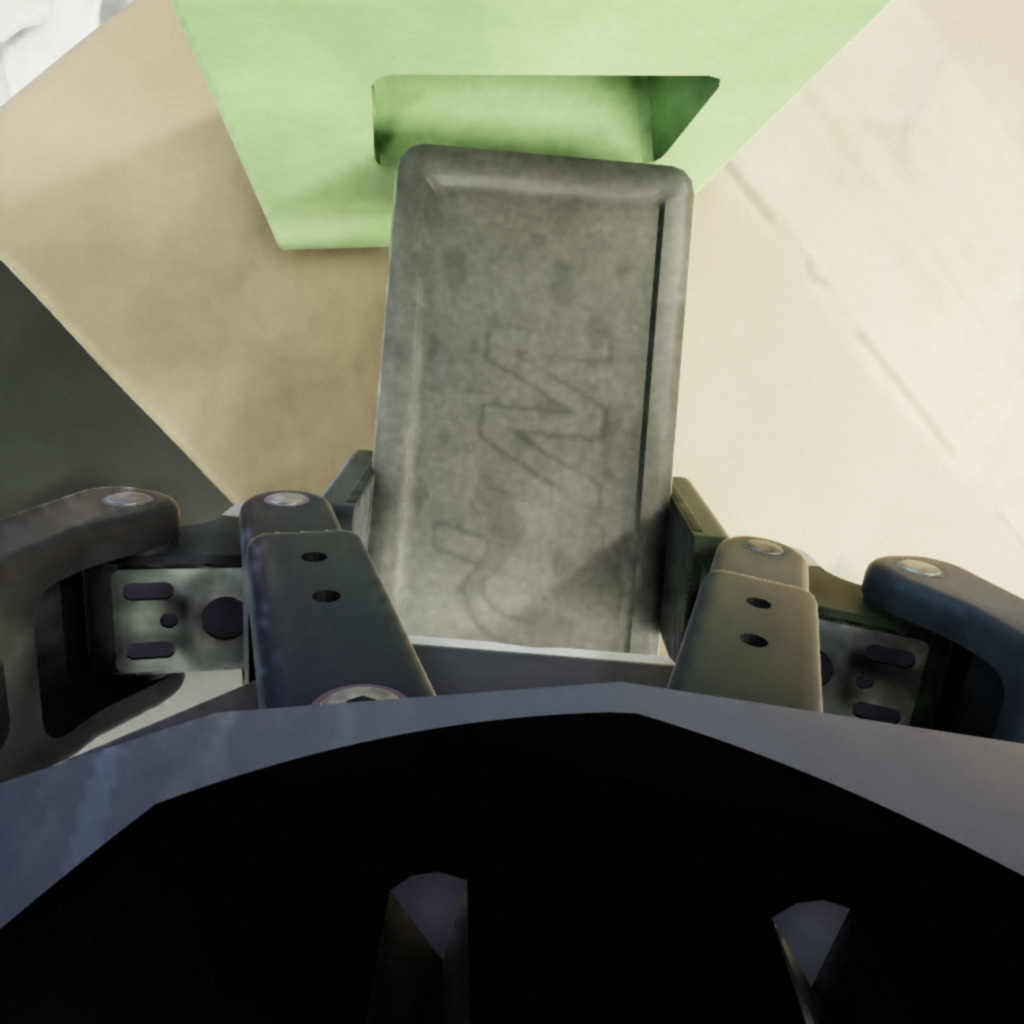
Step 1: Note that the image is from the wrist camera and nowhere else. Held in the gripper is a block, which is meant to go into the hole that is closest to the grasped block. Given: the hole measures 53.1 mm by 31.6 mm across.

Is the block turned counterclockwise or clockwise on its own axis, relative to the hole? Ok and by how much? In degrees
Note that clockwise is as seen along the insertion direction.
counterclockwise, 7.1 deg
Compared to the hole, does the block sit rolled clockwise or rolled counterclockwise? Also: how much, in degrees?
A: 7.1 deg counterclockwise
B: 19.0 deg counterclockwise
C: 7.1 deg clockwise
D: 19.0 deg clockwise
A
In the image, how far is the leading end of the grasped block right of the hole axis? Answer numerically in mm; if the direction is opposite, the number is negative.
1
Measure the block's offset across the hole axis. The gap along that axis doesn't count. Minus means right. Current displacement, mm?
-1 mm
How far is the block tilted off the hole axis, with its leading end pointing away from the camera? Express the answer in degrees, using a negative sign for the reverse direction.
2.0
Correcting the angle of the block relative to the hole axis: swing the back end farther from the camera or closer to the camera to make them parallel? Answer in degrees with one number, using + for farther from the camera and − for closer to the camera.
2.0
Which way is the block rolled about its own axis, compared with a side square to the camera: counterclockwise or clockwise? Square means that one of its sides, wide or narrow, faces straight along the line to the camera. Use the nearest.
clockwise
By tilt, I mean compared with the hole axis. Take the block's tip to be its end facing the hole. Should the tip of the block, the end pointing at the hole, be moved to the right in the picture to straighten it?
No
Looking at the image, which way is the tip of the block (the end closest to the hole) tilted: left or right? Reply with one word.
right
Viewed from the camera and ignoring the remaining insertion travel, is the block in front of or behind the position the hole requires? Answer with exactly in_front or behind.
behind
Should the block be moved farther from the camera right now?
No
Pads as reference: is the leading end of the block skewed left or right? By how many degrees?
left, 0.6 deg
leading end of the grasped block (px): [543, 183]
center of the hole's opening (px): [535, 125]
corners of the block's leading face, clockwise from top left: [406, 135], [691, 162], [655, 222], [421, 201]
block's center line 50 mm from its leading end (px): [522, 455]
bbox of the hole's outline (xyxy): [371, 74, 728, 167]
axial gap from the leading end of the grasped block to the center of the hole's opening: 4 mm
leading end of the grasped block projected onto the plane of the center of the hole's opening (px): [542, 161]
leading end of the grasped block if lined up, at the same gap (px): [537, 150]
